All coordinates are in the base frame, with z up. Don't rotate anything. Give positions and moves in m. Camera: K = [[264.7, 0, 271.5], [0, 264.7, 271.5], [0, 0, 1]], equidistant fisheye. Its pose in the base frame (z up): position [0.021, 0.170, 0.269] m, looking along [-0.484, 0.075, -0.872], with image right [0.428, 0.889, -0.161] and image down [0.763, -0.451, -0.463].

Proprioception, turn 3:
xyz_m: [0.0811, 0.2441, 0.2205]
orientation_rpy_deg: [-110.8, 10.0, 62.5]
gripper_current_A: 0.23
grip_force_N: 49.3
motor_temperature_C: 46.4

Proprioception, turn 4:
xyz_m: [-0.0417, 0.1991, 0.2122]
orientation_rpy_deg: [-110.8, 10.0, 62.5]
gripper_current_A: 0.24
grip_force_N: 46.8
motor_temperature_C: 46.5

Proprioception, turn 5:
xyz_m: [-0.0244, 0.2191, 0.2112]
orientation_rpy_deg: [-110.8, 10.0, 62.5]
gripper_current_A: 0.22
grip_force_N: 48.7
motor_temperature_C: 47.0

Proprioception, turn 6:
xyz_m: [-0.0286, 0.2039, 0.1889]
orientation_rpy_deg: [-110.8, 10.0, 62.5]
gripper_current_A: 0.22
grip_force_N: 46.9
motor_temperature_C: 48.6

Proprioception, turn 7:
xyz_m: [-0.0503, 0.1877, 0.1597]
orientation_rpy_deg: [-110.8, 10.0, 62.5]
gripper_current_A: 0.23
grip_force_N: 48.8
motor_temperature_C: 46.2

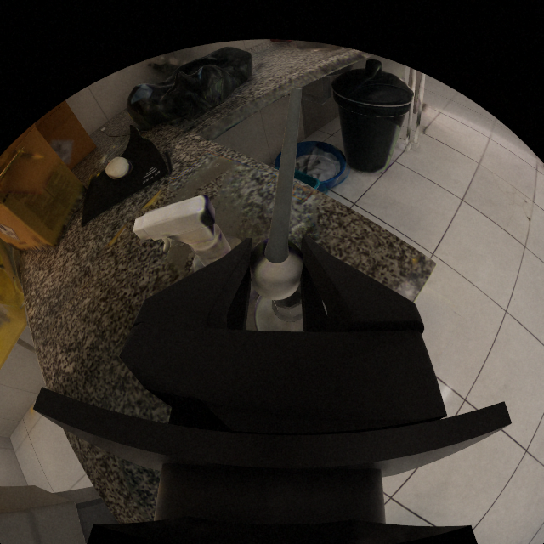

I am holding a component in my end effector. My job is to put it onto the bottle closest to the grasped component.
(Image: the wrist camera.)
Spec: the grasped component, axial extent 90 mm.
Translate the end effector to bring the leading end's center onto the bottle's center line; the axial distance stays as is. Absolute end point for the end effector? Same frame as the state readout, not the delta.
[-0.0468, 0.1913, 0.1597]
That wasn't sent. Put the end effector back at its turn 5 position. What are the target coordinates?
[-0.0244, 0.2191, 0.2112]
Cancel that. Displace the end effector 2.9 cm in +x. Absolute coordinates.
[-0.0213, 0.1877, 0.1597]
